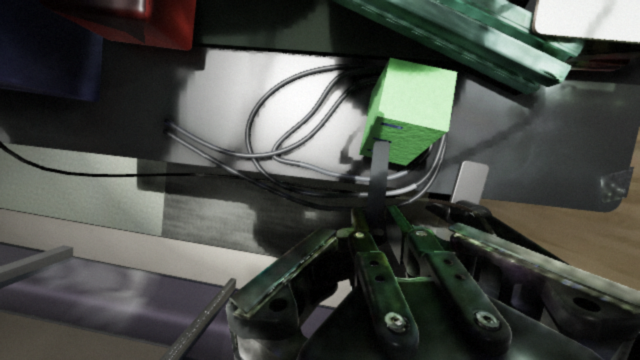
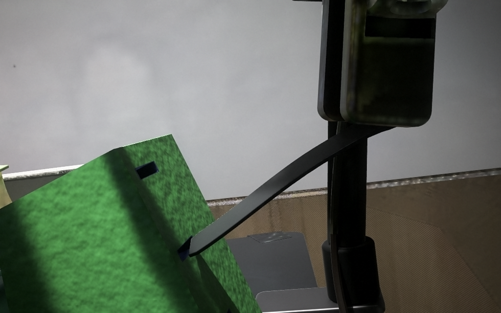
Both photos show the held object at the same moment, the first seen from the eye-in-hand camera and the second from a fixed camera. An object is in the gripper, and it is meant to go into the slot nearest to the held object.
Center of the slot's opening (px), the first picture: [382, 140]
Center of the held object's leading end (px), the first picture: [382, 141]
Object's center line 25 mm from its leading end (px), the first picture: [379, 169]
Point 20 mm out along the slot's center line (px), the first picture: [377, 163]
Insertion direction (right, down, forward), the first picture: [0.24, -0.95, 0.21]
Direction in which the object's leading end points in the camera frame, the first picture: [0.17, -0.92, 0.36]
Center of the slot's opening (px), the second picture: [187, 247]
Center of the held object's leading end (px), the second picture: [190, 248]
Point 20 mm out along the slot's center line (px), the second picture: [245, 221]
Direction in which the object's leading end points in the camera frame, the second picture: [-0.81, 0.56, 0.14]
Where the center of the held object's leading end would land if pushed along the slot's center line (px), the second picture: [188, 249]
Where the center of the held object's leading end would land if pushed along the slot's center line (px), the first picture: [382, 140]
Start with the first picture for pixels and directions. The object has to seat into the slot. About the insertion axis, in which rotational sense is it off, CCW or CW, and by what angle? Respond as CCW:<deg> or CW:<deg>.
CCW:14
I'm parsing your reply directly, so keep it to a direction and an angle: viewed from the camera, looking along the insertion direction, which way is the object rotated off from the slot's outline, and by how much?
counterclockwise 14°
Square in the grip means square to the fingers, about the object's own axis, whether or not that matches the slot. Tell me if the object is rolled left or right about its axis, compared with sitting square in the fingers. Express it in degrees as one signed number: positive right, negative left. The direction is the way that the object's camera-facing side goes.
-11
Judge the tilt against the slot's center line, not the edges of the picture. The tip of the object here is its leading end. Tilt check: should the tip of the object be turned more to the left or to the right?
right
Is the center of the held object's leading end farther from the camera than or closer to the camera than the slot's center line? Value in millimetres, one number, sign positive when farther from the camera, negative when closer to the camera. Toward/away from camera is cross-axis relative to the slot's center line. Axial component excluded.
+0.5
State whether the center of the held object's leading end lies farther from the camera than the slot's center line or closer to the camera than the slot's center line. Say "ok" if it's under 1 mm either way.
ok
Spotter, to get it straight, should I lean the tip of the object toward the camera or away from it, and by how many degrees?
Toward the camera, 8°
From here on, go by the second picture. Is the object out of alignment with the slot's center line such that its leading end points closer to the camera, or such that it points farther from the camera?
Closer
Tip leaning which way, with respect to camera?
Toward the camera.
